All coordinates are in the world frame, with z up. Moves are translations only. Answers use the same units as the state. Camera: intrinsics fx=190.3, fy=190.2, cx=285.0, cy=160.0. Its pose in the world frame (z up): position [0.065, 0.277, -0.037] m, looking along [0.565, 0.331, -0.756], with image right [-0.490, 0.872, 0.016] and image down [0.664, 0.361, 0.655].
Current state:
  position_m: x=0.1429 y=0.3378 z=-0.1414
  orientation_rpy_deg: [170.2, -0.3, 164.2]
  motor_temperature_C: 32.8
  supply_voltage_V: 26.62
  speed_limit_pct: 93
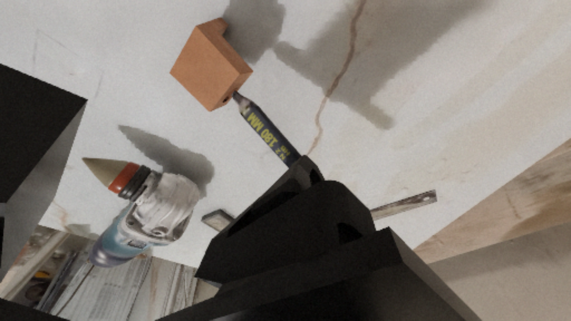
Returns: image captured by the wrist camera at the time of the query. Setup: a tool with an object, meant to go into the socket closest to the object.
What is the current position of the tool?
x=0.1429 y=0.3378 z=-0.1414

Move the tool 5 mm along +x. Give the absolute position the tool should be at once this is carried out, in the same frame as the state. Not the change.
x=0.1479 y=0.3378 z=-0.1414
